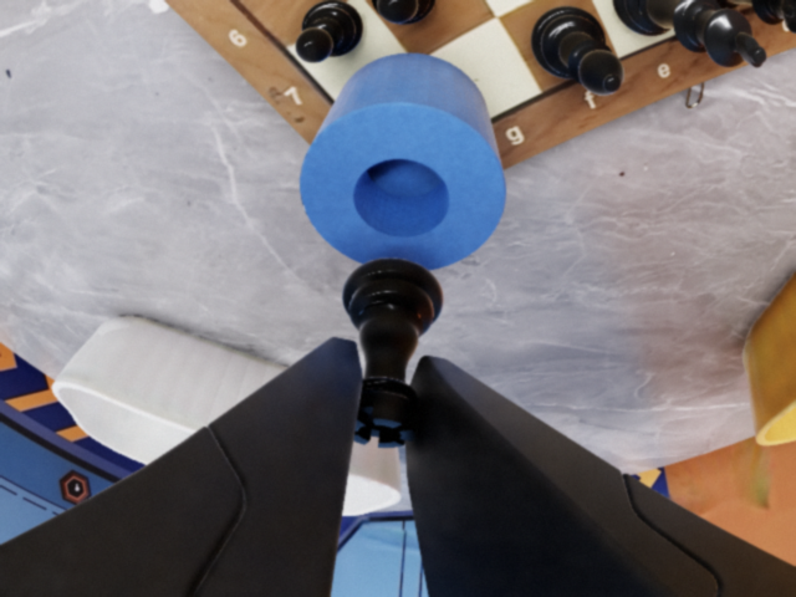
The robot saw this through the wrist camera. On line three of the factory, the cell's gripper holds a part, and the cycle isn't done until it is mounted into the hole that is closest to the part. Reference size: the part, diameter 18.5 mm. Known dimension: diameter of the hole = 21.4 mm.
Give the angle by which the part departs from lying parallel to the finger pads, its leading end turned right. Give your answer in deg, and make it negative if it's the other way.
2

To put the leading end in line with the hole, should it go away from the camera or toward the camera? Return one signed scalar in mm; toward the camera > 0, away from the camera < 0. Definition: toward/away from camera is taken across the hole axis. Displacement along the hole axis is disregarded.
3.3

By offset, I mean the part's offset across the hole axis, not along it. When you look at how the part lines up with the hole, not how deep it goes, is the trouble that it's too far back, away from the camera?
Yes

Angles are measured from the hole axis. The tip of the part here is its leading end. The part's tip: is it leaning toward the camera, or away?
away

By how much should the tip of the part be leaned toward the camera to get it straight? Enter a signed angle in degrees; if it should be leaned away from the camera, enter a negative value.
3°

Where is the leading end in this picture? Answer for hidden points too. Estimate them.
(393, 292)

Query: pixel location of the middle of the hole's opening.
(401, 200)

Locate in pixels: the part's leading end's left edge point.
(343, 286)

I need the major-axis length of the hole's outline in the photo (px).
96 px

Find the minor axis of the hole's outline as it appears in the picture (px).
77 px

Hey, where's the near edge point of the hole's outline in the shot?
(406, 159)

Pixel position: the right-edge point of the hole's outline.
(449, 207)

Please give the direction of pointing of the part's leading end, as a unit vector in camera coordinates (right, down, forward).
[0.07, -0.73, 0.68]

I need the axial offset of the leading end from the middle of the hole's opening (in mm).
24.3 mm

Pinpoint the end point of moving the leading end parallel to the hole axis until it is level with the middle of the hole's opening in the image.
(402, 212)

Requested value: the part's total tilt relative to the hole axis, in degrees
3°
